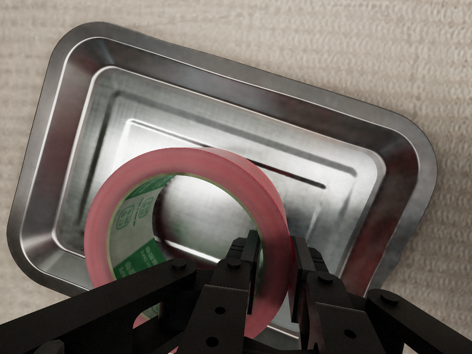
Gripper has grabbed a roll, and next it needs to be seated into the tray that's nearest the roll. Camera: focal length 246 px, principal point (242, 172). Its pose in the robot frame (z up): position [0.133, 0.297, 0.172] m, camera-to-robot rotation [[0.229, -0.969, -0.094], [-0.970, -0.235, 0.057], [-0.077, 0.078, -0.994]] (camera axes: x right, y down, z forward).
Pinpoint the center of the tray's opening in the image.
(203, 206)

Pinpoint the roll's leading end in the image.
(206, 225)

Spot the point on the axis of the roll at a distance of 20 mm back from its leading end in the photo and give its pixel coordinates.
(197, 237)

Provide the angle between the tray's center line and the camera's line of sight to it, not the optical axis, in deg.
18

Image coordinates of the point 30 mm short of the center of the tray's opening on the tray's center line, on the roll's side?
(190, 218)

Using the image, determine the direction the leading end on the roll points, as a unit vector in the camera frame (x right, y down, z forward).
[0.12, -0.10, 0.99]

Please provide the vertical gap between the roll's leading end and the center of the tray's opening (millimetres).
5

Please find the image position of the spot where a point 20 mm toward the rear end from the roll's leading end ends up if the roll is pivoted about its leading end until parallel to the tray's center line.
(198, 236)

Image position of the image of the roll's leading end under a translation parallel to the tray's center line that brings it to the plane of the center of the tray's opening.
(208, 223)

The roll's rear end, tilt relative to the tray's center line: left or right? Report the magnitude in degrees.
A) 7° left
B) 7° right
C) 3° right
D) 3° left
D

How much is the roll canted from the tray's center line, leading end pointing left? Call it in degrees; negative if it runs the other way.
-3

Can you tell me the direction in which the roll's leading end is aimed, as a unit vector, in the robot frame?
[0.03, -0.04, -1.00]

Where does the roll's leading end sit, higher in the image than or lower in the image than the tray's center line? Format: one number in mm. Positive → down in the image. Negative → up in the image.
11

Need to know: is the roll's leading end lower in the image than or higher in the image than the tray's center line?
Lower

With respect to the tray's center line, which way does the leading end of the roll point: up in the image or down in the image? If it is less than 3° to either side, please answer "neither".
neither

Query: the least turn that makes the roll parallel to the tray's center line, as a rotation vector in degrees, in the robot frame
[2, 2, 0]

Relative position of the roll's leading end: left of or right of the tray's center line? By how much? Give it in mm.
3 mm right

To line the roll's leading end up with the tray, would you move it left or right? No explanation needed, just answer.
Left

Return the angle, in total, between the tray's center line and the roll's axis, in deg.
3
